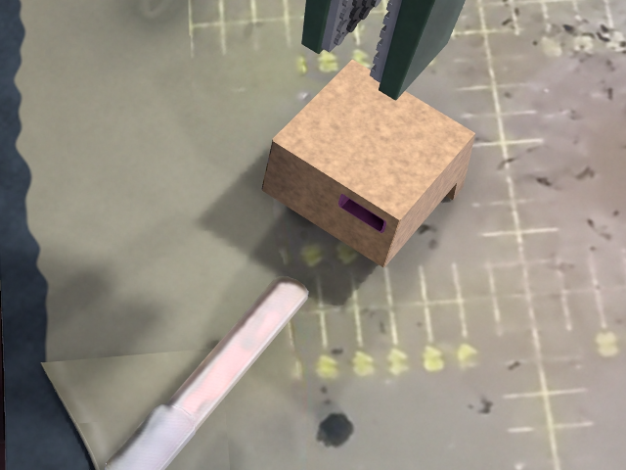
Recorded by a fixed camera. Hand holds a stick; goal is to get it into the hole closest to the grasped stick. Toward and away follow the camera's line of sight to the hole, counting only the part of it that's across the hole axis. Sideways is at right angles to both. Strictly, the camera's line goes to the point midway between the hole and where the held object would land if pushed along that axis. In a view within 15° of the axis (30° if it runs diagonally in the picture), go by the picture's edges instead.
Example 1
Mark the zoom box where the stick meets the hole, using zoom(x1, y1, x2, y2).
zoom(210, 100, 440, 330)
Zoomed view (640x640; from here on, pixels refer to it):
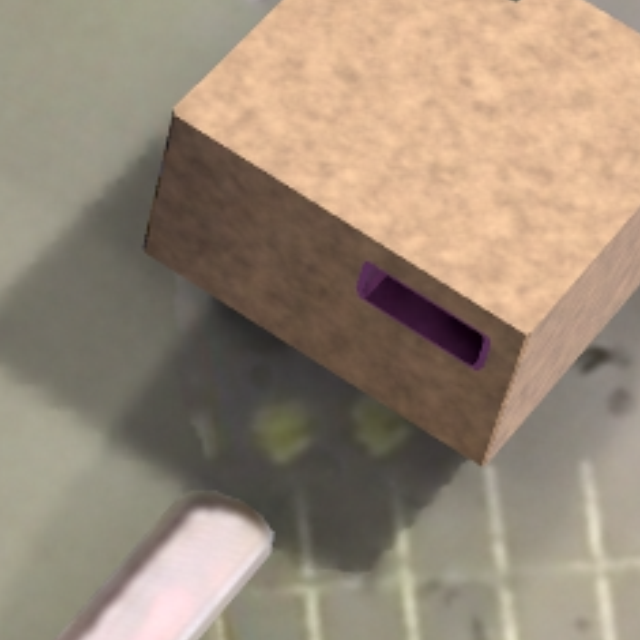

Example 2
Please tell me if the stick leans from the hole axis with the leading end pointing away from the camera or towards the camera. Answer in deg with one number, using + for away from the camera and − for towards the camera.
-2

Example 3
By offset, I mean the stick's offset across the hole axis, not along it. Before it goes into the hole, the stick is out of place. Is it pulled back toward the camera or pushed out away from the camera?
Pushed out

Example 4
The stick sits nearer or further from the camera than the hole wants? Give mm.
Further, 10.0 mm.

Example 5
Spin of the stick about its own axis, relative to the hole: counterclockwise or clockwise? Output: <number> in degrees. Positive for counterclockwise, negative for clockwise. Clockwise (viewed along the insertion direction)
9

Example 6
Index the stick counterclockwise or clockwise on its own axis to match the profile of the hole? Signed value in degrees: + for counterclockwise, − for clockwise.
-9

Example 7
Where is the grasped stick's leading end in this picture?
(241, 505)

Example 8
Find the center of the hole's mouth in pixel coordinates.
(422, 316)

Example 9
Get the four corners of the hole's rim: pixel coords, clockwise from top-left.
(370, 264), (485, 336), (475, 368), (361, 296)

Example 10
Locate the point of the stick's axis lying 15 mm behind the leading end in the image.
(155, 605)

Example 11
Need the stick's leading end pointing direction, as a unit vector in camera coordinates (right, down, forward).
[0.55, -0.63, 0.55]

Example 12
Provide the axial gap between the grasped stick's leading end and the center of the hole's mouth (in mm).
25.1 mm

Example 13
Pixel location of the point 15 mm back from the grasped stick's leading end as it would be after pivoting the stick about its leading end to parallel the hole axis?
(155, 600)

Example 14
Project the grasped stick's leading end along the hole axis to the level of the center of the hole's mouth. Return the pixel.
(376, 355)
